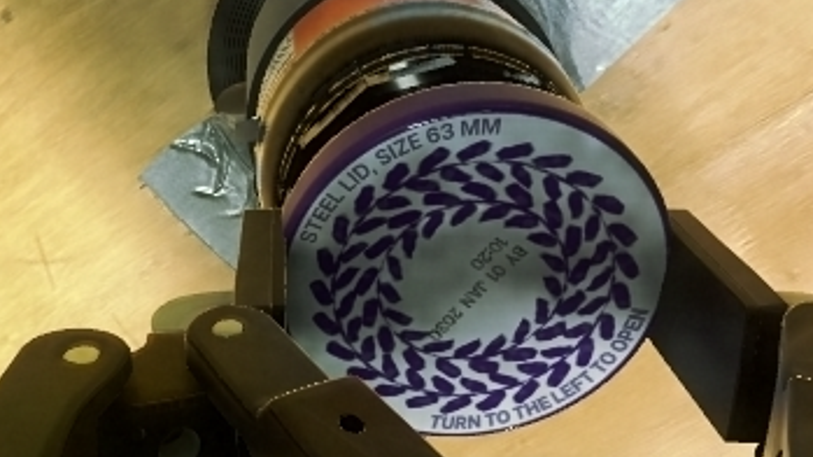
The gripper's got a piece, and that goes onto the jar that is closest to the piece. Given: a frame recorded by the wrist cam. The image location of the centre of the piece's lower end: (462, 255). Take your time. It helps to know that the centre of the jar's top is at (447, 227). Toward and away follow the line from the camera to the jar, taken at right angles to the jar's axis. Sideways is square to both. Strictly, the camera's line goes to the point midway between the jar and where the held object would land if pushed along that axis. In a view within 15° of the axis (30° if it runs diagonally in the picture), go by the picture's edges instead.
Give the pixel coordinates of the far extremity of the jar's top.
(505, 360)

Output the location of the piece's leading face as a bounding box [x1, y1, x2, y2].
[274, 80, 652, 401]

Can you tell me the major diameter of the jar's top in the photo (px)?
334 px

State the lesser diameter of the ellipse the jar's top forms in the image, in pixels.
300 px

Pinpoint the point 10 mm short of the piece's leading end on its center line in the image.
(474, 288)

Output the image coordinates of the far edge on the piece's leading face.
(520, 388)

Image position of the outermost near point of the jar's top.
(383, 80)

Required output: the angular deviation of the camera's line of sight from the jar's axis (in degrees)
25 degrees

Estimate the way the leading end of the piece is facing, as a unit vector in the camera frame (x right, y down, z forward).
[-0.01, -0.45, 0.89]

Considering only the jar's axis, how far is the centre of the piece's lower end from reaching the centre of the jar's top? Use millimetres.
5.4 mm

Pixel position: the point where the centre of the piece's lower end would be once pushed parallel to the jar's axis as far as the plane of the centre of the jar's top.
(456, 242)

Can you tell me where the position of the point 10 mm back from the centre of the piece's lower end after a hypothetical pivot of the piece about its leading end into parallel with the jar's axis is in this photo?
(473, 280)

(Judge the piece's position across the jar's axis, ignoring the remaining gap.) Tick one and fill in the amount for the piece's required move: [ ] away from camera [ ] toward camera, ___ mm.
Toward camera, 3.5 mm

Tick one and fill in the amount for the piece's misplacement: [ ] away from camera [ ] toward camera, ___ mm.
Away from camera, 3.5 mm

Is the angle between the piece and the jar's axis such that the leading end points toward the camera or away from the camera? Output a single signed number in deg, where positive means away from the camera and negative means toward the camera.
-8

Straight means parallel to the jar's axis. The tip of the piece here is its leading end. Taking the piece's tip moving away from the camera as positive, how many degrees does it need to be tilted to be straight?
8°
